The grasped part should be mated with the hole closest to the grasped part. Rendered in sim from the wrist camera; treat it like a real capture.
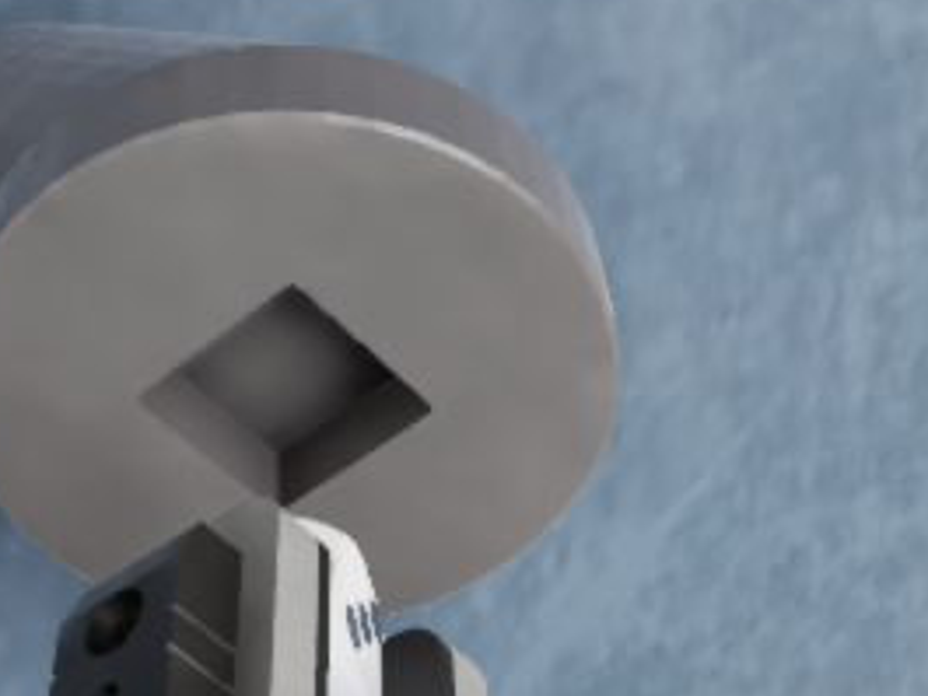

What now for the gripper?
Twist the grasped part 24.6° counterclockwise, as seen from its rear end. Then slide it straight in.
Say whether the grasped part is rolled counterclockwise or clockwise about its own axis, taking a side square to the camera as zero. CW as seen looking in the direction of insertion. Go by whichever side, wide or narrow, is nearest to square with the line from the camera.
counterclockwise
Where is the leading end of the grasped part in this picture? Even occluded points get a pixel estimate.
(279, 575)
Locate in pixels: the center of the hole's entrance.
(284, 403)
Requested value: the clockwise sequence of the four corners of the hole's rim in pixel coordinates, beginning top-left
(133, 398), (292, 282), (435, 409), (278, 513)
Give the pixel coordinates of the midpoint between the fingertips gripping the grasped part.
(292, 684)
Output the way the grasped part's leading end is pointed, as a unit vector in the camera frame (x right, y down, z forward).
[0.01, -0.72, 0.70]
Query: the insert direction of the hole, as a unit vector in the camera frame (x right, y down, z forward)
[0.00, -0.71, 0.70]
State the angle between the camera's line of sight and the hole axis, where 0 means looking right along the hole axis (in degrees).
40.2
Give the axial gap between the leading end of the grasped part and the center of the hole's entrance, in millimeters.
25.3
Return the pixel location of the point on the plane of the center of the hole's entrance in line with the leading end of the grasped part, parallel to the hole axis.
(280, 402)
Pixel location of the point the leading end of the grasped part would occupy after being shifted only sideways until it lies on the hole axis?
(285, 576)
